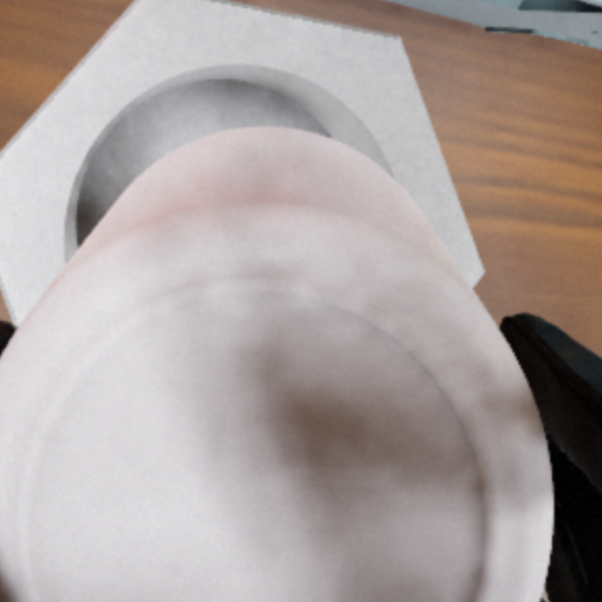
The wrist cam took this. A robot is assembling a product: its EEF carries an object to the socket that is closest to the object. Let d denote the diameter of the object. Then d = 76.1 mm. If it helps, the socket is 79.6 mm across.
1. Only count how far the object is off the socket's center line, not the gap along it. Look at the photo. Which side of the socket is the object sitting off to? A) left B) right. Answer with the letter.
B

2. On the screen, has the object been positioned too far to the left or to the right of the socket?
It has been positioned too far to the right.

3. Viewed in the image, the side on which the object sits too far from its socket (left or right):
Right

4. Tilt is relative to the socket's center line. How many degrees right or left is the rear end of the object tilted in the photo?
11° left.

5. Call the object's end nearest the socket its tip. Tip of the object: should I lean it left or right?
Left.

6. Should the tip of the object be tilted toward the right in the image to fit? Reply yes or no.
no

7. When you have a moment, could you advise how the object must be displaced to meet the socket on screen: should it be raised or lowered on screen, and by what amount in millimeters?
Raised, 13.5 mm
